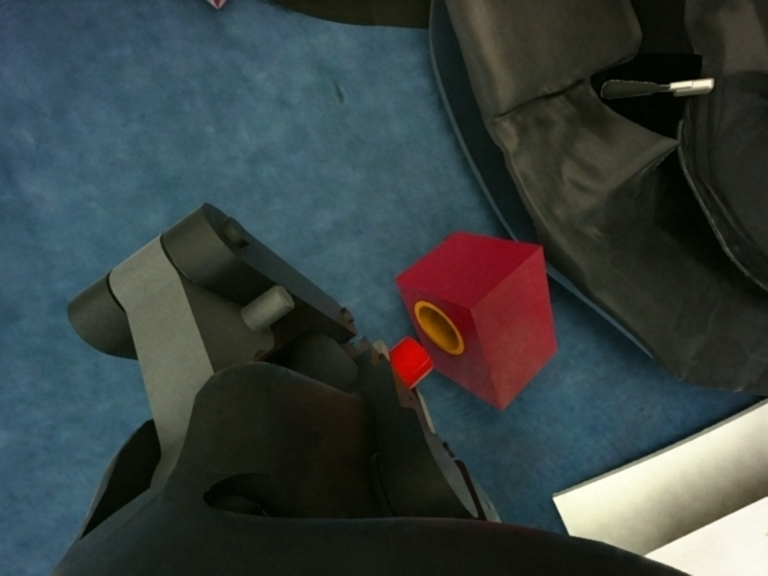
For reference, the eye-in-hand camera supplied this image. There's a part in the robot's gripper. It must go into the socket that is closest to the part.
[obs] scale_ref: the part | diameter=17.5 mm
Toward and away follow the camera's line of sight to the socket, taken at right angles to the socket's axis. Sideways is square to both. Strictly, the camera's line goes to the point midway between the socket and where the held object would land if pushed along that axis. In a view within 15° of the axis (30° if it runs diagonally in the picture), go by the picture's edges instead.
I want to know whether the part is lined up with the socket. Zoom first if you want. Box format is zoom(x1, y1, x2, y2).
zoom(390, 290, 490, 390)
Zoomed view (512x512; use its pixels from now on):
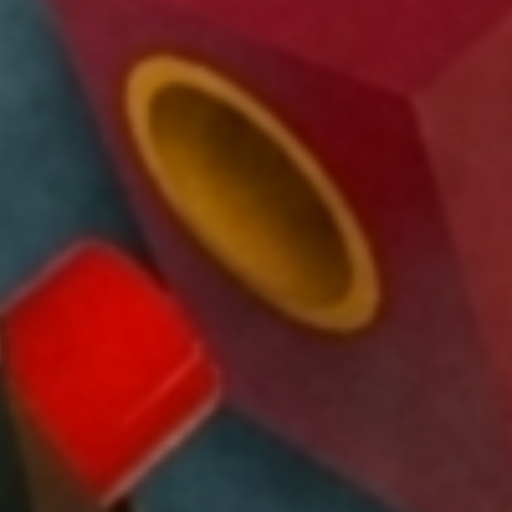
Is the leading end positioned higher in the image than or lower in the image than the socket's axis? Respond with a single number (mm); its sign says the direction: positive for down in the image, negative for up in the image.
+2.4
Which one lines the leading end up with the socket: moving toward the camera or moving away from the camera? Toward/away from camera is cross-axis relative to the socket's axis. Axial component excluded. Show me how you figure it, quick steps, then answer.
Leading end at (148, 320), socket at (245, 195)
Gap along the axis ≈ 9.7 mm
Pushed straight in, it lands at (228, 250)
Its miss has a component of 49.0 px away from the camera
Scale that way ≈ 4.68 px/mm
Offset = 49.0 / 4.68 = 10.5 mm
Answer: Toward
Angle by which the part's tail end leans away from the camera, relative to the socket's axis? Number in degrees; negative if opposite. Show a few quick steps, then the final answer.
Leading end at (148, 320)
10 mm back along its center line: (61, 397)
If it were straight, that would be at (62, 397)
The difference has a component of 0.7 px away from the camera
At about 3.25 px/mm, that's 0.7 / 3.25 = 0.2 mm
Its tail end leans asin(0.2 / 10) = 1° that way, so its leading end points toward the camera
Answer: +1
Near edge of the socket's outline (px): (290, 154)
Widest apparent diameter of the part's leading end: 210 px
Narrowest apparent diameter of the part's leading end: 63 px
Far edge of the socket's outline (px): (207, 231)
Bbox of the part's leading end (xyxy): [77, 238, 223, 403]
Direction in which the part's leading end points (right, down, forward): [0.75, -0.57, 0.34]
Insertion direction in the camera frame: [0.75, -0.56, 0.36]
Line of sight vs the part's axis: 72°
